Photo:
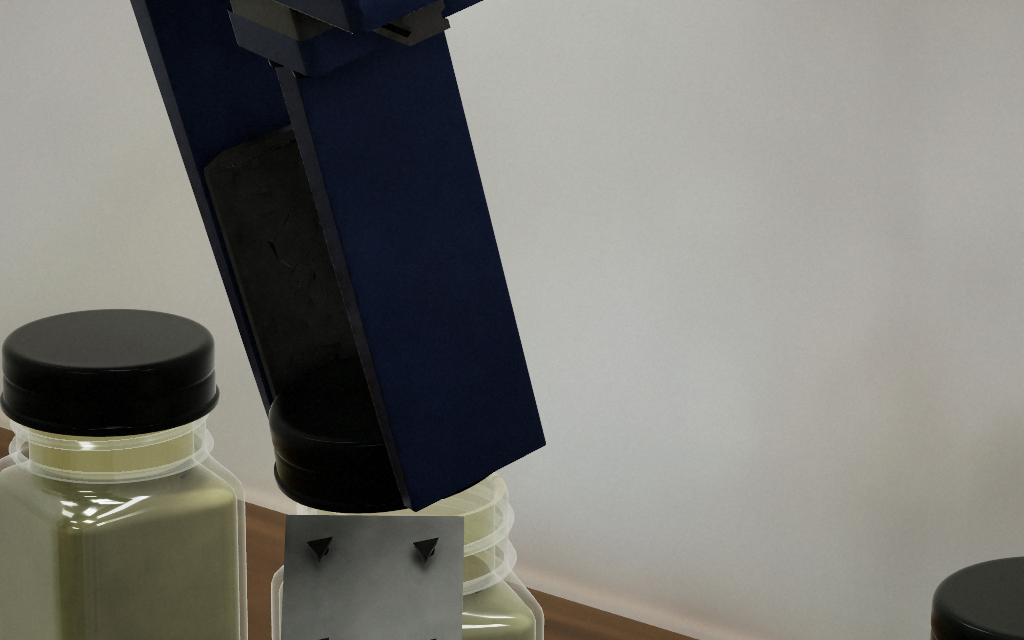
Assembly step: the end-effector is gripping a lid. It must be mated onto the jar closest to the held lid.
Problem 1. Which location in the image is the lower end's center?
[392, 459]
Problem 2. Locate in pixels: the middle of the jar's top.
[405, 487]
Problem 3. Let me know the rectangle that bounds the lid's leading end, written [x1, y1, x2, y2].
[275, 408, 509, 514]
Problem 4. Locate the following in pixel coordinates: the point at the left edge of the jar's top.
[301, 488]
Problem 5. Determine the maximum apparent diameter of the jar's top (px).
205
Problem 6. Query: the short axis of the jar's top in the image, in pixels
70
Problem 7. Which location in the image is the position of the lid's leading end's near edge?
[394, 512]
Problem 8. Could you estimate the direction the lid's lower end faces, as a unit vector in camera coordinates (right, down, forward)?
[0.14, 0.91, 0.39]
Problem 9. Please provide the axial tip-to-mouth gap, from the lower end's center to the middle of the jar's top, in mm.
4.3
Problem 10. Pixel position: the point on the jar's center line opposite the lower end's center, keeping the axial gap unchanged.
[405, 464]
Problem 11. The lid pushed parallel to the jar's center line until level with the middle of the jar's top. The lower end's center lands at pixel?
[392, 483]
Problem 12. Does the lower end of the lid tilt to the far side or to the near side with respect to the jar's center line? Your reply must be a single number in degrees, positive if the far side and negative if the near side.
6
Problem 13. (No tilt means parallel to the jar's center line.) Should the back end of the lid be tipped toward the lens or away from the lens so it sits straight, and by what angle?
Away from the lens, 6°
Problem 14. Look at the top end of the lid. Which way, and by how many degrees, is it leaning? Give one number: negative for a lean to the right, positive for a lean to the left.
+8°
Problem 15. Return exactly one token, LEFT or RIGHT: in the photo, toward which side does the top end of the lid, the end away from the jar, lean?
LEFT
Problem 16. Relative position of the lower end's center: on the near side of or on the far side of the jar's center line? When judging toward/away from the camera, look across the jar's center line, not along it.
Far side
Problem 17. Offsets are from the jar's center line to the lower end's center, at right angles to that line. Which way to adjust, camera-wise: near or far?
Near.
